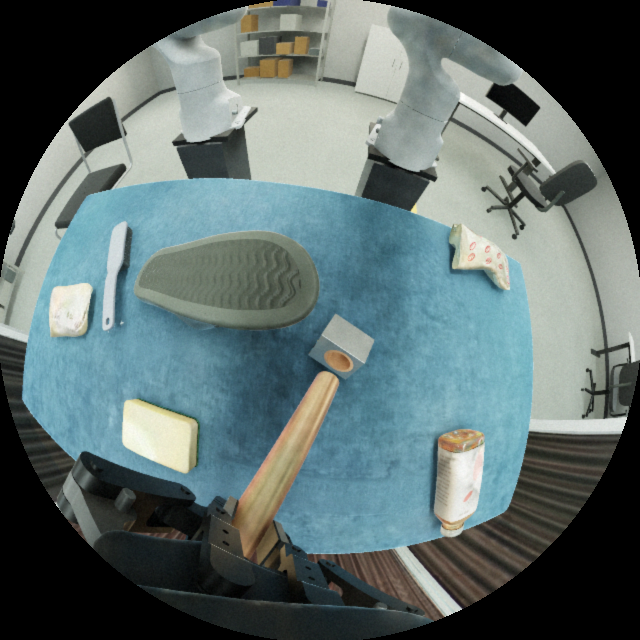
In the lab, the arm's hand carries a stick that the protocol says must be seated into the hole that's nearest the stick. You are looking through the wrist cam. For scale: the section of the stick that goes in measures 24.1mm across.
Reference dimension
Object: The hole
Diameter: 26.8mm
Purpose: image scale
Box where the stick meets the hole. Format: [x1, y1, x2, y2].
[240, 330, 390, 480]
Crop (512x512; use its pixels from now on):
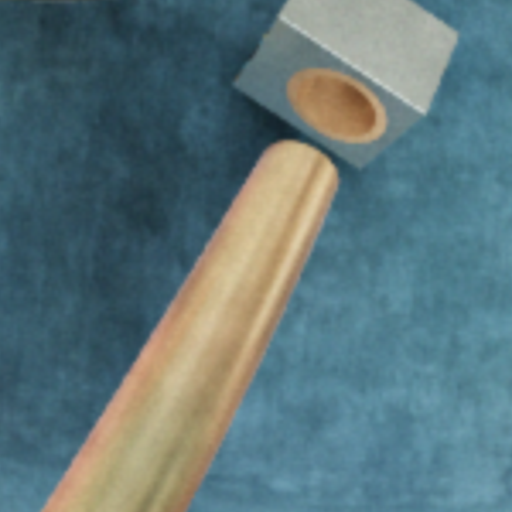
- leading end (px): [300, 171]
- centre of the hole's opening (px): [336, 107]
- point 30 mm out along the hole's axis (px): [295, 180]
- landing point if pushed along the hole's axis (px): [339, 99]
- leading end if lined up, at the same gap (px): [296, 178]
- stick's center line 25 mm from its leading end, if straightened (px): [260, 241]
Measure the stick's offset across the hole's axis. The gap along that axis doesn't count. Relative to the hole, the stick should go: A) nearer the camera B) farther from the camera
B
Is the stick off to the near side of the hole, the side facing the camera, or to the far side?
near
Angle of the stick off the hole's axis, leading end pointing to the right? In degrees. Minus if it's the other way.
-2
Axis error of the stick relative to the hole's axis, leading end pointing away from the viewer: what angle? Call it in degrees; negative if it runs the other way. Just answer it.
12
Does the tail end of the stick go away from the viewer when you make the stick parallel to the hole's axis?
yes
